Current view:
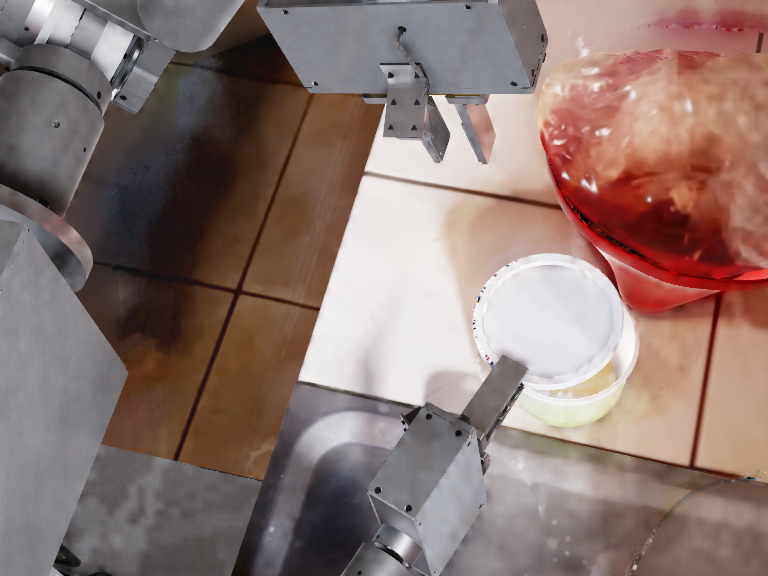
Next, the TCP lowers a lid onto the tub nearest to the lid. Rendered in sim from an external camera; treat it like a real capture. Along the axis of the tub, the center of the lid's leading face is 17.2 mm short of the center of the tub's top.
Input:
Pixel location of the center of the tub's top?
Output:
[566, 338]
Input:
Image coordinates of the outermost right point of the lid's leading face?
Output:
[625, 320]
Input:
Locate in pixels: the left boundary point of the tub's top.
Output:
[493, 339]
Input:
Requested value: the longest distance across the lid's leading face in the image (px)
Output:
151
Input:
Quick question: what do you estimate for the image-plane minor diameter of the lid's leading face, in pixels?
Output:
132
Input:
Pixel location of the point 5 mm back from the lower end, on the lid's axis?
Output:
[547, 319]
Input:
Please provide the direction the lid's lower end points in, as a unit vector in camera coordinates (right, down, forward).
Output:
[0.13, 0.49, 0.86]
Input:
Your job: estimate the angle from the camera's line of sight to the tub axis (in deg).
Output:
27
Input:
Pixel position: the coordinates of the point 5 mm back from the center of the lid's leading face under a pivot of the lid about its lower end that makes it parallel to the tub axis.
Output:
[547, 319]
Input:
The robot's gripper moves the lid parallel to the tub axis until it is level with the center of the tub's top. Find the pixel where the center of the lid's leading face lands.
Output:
[548, 331]
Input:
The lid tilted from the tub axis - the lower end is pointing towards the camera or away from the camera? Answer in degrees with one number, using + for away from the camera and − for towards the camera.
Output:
-1
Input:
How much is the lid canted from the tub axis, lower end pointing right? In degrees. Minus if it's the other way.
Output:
0
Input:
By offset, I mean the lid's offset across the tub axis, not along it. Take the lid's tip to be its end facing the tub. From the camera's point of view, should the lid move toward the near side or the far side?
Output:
Toward the near side.
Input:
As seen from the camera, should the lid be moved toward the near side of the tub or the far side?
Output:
near
